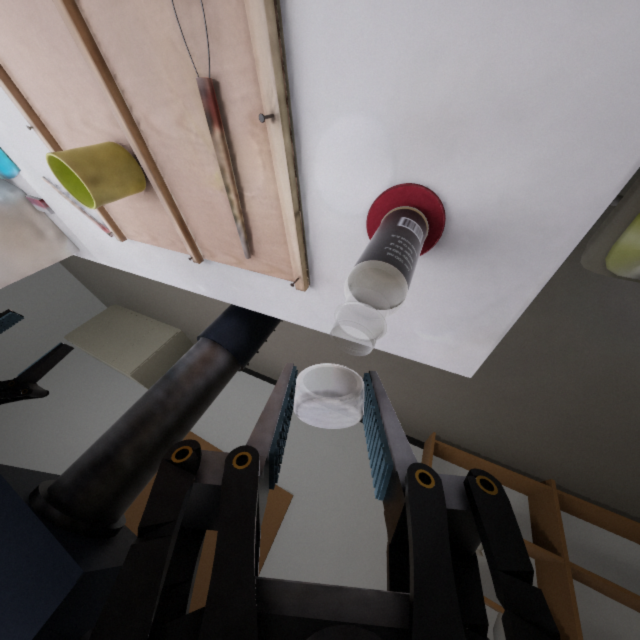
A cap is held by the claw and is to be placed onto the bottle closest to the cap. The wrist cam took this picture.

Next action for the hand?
Swing the cap's tail end 18.8 degrees to the left and 10.9 degrees further from the camera, pivoting on its leading end. Shift the cap 0.5 mm to the right and 1.7 mm nearer to the camera. Then push it straight on.
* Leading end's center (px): (329, 383)
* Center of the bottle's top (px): (352, 338)
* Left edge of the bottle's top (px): (331, 328)
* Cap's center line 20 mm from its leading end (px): (328, 414)
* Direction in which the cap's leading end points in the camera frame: [0.09, -0.66, 0.75]
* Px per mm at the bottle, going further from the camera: 0.8
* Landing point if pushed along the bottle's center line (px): (350, 339)
